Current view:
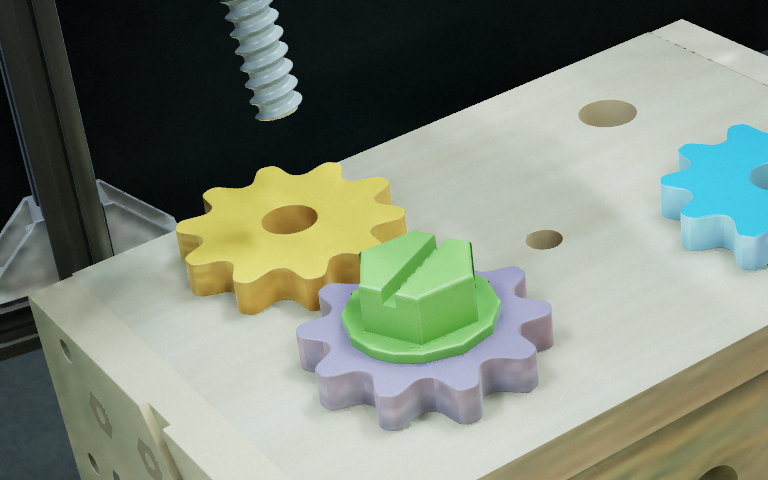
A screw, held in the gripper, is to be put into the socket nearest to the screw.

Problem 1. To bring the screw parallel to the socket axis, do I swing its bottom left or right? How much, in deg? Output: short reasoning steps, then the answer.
Bottom at (279, 114)
20 mm back along its center line: (254, 31)
If it were straight, that would be at (266, 33)
The difference has a component of 11.0 px left
At about 4.54 px/mm, that's 11.0 / 4.54 = 2.4 mm
Its upper end leans asin(2.4 / 20) = 7° that way, so its bottom points right
Final answer: Left, 7 degrees
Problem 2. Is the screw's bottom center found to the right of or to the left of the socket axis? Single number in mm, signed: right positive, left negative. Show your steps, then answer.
Bottom at (279, 114), socket at (289, 218)
Gap along the axis ≈ 29.3 mm
Pushed straight in, it lands at (296, 224)
Its miss has a component of 5.8 px right
Scale that way ≈ 4.27 px/mm
Offset = 5.8 / 4.27 = 1.4 mm
Final answer: 1.4
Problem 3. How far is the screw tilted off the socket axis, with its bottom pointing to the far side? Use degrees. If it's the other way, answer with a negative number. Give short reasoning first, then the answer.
If it were straight, the screw would be seen about 63° from end-on
It's seen about 72° from end-on
Its upper end leans 72 - 63 = 9° to the far side, so its bottom points to the near side
Final answer: -9
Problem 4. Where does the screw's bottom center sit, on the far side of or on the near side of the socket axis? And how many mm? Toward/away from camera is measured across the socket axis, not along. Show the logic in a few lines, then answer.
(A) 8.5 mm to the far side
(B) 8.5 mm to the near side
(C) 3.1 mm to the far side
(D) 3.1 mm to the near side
Bottom at (279, 114), socket at (289, 218)
Gap along the axis ≈ 29.3 mm
Pushed straight in, it lands at (296, 224)
Its miss has a component of 6.7 px to the near side
Scale that way ≈ 2.17 px/mm
Offset = 6.7 / 2.17 = 3.1 mm
Final answer: D
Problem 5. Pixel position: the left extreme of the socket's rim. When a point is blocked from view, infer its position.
(261, 223)
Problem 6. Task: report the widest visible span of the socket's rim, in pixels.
56 px
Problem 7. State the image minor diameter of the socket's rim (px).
29 px
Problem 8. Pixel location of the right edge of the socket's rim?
(317, 214)
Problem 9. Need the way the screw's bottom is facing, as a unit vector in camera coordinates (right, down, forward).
[0.24, 0.89, 0.38]
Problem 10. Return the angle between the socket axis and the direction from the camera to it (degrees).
60 degrees
